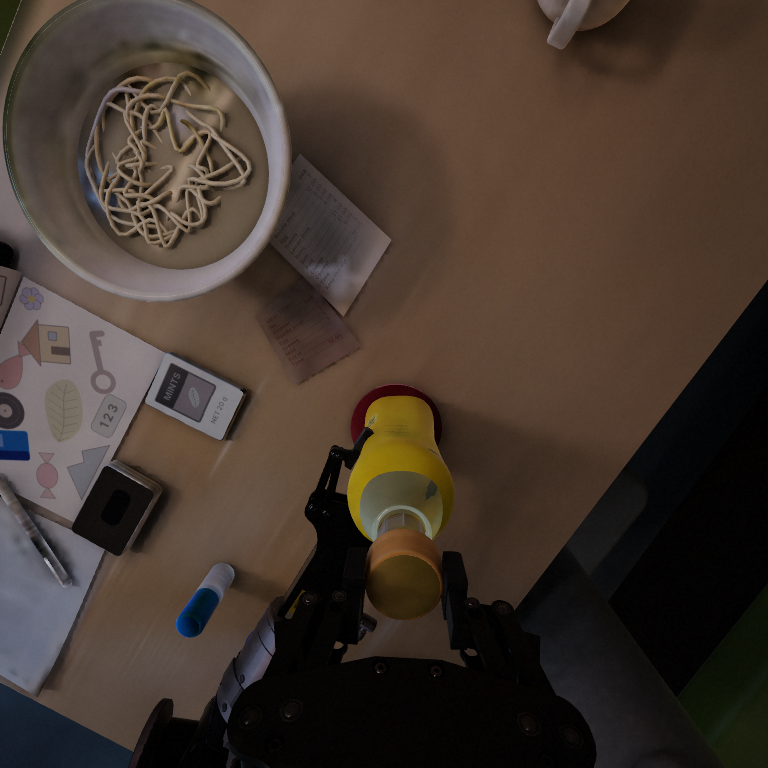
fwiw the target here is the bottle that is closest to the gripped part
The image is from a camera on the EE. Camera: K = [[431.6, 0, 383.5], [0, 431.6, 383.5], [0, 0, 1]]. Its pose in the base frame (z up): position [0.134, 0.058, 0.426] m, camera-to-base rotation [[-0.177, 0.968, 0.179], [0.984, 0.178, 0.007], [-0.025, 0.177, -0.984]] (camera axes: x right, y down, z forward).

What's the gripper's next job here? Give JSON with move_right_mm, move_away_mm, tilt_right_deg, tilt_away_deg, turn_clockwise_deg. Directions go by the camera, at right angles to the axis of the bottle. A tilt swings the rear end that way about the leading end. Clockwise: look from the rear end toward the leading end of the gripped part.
{"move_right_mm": -0.5, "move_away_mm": 12.7, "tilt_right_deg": 0, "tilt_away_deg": -1, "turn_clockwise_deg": 0}
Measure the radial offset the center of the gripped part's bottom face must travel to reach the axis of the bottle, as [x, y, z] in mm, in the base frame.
[12.5, 2.2, 0.0]
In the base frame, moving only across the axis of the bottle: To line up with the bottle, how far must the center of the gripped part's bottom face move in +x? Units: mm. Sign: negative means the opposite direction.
12.5
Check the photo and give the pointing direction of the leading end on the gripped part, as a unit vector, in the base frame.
[-0.01, 0.00, -1.00]
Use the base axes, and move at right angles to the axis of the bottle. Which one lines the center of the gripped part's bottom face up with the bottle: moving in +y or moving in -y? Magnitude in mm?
+y, 2.2 mm
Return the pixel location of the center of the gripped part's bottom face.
x=403, y=562
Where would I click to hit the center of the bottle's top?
x=402, y=548
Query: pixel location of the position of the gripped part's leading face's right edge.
x=441, y=561
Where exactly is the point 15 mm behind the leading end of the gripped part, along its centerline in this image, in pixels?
x=404, y=585
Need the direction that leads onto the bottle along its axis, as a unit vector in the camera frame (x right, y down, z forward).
[0.03, -0.18, 0.98]
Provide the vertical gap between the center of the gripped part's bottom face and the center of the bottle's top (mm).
31.4 mm
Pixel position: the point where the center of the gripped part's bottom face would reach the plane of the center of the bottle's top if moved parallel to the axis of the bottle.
x=402, y=524
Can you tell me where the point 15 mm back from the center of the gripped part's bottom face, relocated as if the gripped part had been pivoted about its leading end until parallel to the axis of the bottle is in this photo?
x=404, y=584
